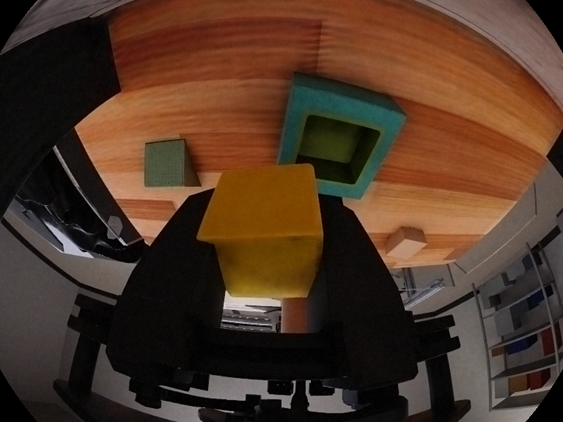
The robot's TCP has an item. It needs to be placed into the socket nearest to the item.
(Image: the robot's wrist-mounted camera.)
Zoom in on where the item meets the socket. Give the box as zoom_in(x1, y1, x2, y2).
zoom_in(110, 20, 430, 340)
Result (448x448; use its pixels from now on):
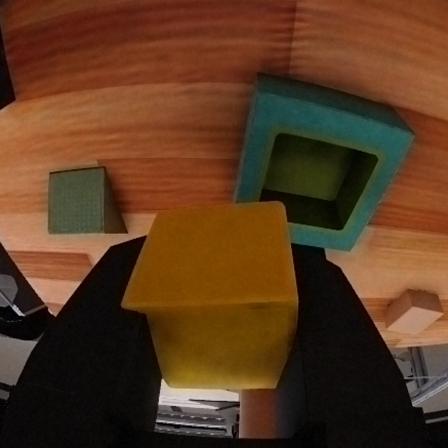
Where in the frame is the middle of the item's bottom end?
(226, 254)
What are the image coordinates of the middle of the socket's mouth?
(314, 187)
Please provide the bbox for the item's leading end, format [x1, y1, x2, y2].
[155, 198, 286, 297]
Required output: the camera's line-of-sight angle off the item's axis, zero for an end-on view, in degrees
40
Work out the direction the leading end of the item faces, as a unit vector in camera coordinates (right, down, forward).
[0.03, -0.68, 0.73]
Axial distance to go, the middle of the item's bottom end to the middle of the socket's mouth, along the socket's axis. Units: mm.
31 mm
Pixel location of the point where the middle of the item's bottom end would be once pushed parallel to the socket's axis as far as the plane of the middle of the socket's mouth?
(233, 180)
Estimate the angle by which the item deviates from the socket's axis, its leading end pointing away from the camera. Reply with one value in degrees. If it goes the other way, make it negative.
8
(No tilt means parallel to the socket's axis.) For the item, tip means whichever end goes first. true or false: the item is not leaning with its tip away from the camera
false
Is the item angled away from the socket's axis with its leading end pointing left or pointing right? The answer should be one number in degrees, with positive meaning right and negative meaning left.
-1
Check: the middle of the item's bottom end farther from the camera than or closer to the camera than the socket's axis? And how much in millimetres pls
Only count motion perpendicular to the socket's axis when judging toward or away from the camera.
5 mm closer
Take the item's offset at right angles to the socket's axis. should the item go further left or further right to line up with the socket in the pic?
further right
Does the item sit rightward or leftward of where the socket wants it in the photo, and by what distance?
Leftward, 26 mm
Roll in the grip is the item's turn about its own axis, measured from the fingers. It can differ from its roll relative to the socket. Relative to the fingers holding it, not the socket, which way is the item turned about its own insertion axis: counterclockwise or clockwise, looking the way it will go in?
Counterclockwise
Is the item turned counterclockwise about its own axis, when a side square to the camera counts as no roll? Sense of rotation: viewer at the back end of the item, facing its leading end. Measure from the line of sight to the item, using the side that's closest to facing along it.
yes
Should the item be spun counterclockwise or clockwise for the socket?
Clockwise
